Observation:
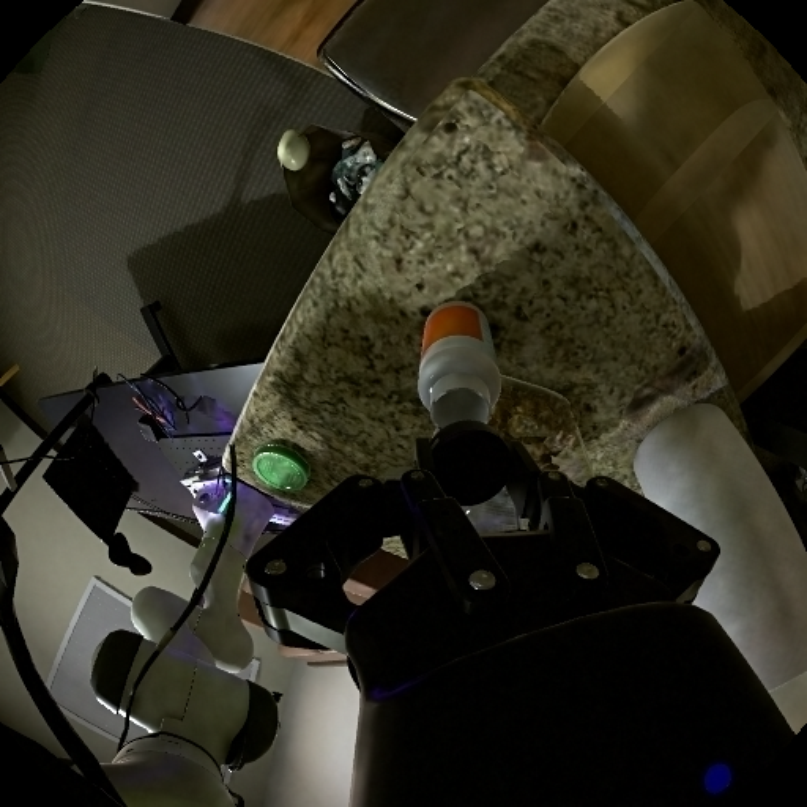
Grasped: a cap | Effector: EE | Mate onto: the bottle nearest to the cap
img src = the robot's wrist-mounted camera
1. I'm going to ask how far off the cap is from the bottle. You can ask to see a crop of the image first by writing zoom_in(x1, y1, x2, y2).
zoom_in(350, 380, 520, 550)
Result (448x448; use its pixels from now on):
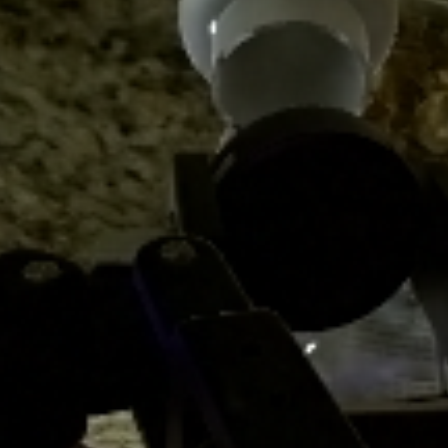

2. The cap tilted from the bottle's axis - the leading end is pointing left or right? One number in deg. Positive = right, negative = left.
-10

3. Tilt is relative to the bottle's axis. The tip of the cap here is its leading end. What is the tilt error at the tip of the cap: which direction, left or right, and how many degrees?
Left, 10°

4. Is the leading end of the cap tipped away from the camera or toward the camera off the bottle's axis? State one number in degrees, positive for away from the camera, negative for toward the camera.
19

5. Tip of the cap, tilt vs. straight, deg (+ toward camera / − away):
-19°

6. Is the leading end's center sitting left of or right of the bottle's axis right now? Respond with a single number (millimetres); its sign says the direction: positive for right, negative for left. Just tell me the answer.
1.8

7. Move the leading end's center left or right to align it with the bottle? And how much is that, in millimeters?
left, 1.8 mm
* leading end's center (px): [303, 204]
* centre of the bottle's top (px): [291, 87]
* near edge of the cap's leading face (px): [294, 105]
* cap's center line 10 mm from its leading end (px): [313, 229]
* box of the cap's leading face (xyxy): [196, 104, 404, 294]
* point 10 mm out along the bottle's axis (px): [292, 119]
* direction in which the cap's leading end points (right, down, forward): [-0.03, -0.31, 0.95]
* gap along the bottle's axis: 30.3 mm
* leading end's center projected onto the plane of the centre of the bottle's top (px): [300, 99]
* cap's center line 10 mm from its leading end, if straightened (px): [303, 244]
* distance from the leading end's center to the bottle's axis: 3.7 mm
